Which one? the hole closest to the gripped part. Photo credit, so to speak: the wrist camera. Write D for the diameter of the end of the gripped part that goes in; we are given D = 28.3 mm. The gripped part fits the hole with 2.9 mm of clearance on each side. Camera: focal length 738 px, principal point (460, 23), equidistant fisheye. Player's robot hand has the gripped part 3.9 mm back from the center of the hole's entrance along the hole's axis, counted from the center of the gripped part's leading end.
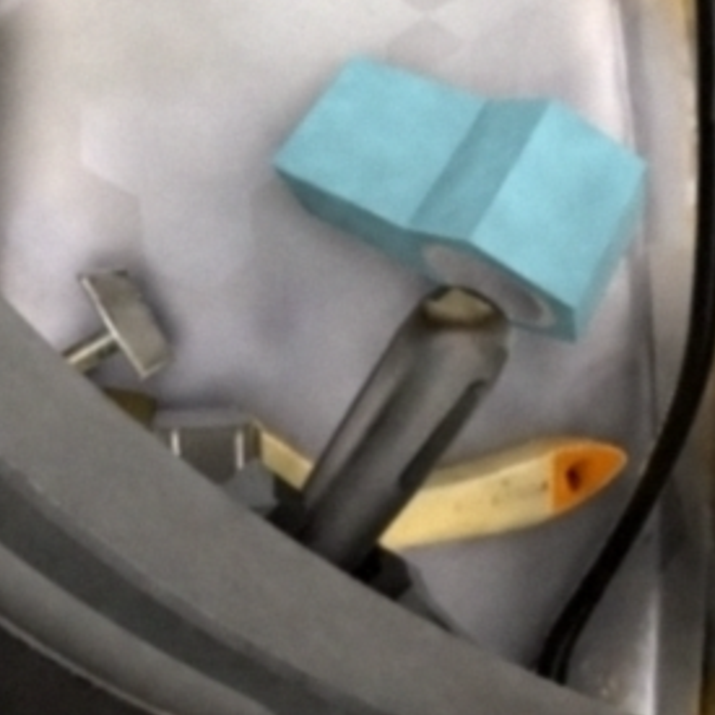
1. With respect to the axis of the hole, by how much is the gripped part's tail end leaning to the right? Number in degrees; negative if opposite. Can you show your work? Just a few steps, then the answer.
Leading end at (483, 296)
50 mm back along its center line: (376, 461)
If it were straight, that would be at (380, 463)
The difference has a component of 3.8 px to the left
At about 4.17 px/mm, that's 3.8 / 4.17 = 0.9 mm
Its tail end leans asin(0.9 / 50) = 1° that way, so its leading end points to the right
Final answer: -1

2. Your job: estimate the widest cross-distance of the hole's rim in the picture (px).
128 px

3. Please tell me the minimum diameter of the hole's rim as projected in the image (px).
33 px

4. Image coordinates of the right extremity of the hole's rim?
(543, 319)

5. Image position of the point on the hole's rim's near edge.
(496, 272)

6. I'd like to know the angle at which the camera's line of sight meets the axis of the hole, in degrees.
75°

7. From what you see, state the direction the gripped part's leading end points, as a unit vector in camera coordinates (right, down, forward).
[0.51, -0.69, 0.50]

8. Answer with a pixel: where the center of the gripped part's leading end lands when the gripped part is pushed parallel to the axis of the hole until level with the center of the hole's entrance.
(490, 284)
